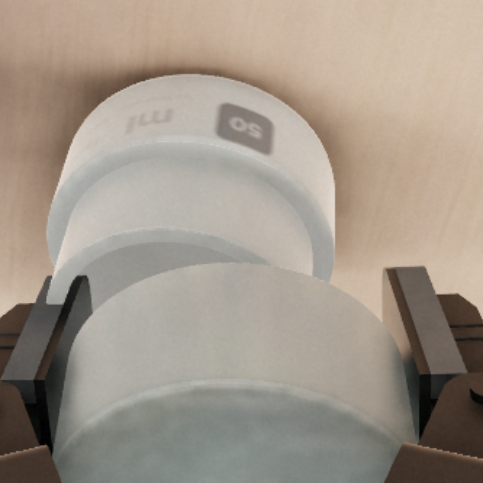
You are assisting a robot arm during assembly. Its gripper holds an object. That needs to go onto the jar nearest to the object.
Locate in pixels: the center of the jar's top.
[175, 329]

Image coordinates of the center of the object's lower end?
[233, 386]

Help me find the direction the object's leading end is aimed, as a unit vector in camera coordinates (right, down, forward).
[0.07, -0.59, 0.81]

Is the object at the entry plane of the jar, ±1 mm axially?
no

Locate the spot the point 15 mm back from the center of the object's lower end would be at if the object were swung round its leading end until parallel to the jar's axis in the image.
[226, 464]

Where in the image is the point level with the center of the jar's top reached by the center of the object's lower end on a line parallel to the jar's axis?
[237, 345]

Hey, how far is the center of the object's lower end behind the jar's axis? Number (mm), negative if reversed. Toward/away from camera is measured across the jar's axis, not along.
2

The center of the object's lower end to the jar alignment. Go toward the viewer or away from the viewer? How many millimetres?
toward, 2 mm

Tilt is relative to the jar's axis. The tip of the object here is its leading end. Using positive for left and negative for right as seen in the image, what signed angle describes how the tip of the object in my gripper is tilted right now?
4°

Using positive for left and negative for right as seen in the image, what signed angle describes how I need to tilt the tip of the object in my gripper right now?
-4°
